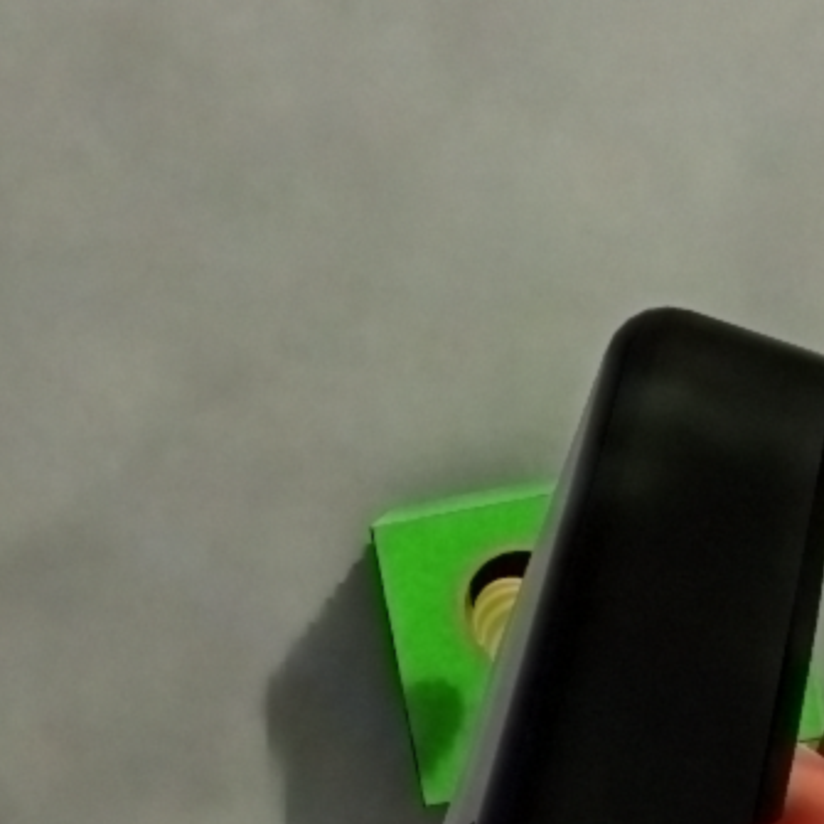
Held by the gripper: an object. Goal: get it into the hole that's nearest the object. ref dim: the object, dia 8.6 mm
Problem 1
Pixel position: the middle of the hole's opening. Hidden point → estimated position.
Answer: (520, 606)

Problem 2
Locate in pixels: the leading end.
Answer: (511, 615)

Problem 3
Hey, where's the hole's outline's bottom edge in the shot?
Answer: (520, 662)

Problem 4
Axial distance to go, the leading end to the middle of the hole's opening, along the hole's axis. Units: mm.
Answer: Unclear when looking along the axis: about 6 to 33 mm. A side view would help.

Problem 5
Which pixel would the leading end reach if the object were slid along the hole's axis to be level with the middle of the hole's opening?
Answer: (514, 596)

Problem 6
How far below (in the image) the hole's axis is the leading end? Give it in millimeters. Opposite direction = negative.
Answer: -1

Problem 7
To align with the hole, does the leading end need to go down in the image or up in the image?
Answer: Down

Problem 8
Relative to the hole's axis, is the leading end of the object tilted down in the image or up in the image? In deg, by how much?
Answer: Can't tell exactly from this view: probably between 11° up and 66° down. I'd look again from closer, or from another side.

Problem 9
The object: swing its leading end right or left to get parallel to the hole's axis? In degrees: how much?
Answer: Unclear from this view: probably between 43° left and 33° right. A closer look or another angle would help.
